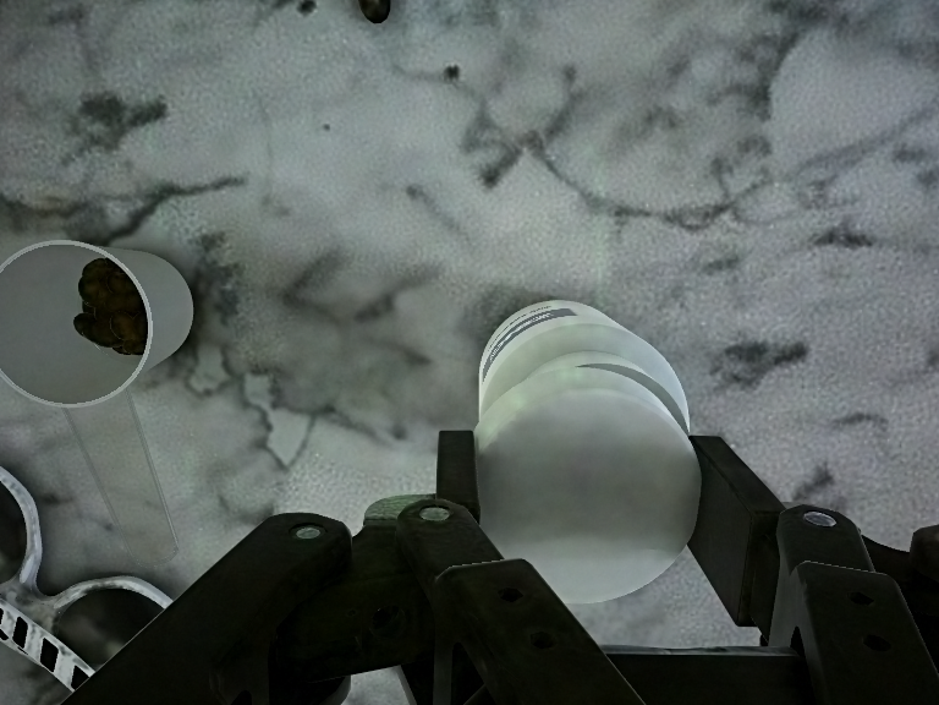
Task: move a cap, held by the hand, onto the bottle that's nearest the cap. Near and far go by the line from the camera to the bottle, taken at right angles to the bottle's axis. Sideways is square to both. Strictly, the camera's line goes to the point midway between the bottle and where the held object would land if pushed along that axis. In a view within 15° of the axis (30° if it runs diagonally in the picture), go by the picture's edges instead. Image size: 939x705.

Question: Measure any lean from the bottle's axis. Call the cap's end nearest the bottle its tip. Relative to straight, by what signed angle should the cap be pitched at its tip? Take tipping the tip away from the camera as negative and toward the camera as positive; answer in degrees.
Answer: -8°

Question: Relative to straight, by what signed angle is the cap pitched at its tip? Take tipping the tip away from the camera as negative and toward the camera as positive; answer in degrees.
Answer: +8°

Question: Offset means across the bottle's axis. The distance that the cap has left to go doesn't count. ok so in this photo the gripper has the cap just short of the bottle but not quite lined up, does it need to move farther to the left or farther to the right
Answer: farther to the right

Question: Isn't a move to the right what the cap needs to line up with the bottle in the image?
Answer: Yes
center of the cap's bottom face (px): [574, 472]
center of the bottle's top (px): [598, 454]
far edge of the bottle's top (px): [635, 534]
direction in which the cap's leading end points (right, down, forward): [-0.04, -0.28, 0.96]
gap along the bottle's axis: 8 mm
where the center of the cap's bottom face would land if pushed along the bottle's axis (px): [569, 461]
